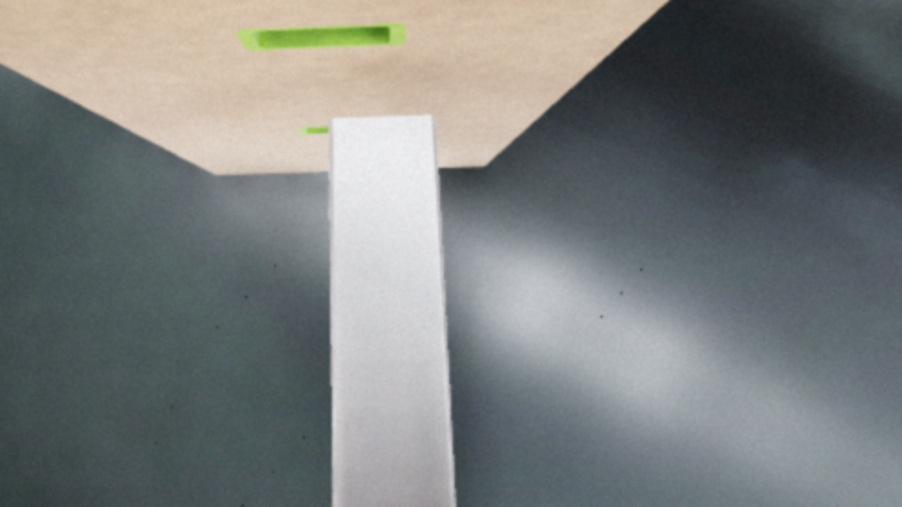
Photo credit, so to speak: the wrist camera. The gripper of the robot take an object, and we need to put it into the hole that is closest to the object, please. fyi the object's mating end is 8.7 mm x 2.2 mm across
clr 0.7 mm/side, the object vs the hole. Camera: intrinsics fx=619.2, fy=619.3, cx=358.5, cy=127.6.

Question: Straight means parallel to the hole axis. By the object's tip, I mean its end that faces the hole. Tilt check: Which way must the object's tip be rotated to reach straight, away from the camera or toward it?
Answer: The tip must be rotated 5° away from the camera.

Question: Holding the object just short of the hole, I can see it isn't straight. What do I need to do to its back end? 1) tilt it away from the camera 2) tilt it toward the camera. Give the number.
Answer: 2

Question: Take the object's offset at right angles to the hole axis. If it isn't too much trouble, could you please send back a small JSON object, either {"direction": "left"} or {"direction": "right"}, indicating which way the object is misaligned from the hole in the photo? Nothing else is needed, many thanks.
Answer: {"direction": "right"}

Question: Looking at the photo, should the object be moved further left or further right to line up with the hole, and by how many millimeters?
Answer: Further left, 4.4 mm

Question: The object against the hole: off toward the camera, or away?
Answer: away
